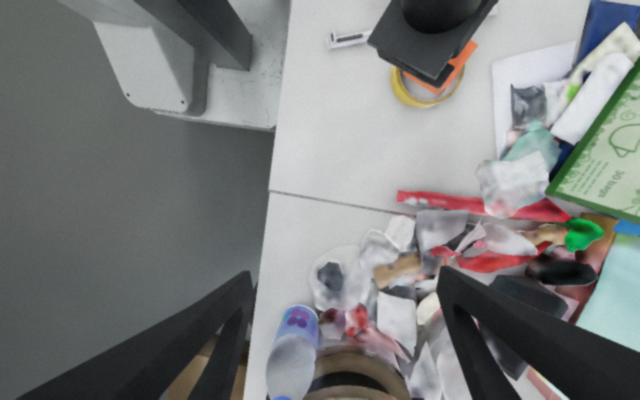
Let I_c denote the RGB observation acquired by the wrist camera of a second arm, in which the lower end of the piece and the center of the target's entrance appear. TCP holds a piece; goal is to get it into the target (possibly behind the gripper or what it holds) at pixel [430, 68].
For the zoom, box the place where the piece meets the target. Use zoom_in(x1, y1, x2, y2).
zoom_in(370, 0, 500, 130)
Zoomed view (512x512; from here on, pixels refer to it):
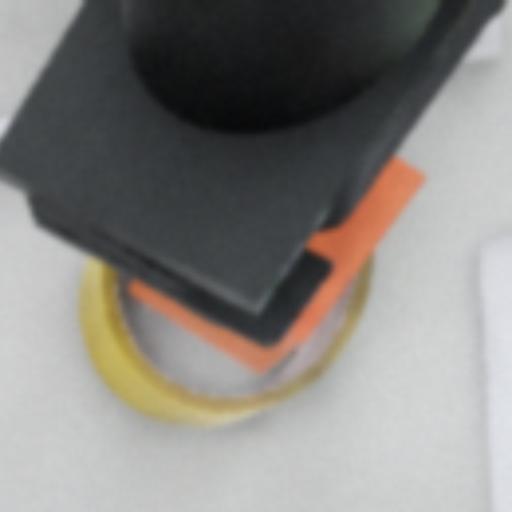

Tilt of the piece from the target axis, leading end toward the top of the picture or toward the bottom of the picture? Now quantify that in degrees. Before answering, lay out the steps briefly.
Leading end at x=242, y=265
10 mm back along its center line: x=250, y=254
If it were straight, that would be at x=255, y=254
The difference has a component of 0.5 px toward the bottom of the picture
At about 3.58 px/mm, that's 0.5 / 3.58 = 0.1 mm
Its rear end leans asin(0.1 / 10) = 1° that way, so its leading end points toward the top of the picture
So: 1° up

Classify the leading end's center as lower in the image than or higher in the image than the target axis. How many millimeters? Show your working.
Leading end at x=242, y=265, target at x=239, y=268
Gap along the axis ≈ 6.4 mm
Pushed straight in, it lands at x=235, y=272
Its miss has a component of 3.1 px toward the bottom of the picture
Scale that way ≈ 3.39 px/mm
Offset = 3.1 / 3.39 = 0.9 mm
So: 0.9 mm lower

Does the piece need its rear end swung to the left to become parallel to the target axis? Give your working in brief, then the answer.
Leading end at x=242, y=265
10 mm back along its center line: x=250, y=254
If it were straight, that would be at x=255, y=254
The difference has a component of 4.8 px to the left
At about 3.38 px/mm, that's 4.8 / 3.38 = 1.4 mm
Its rear end leans asin(1.4 / 10) = 8° that way, so its leading end points to the right
So: No
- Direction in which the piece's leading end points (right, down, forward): [0.18, -0.18, 0.97]
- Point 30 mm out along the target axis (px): x=279, y=234
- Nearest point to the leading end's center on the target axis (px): x=247, y=262
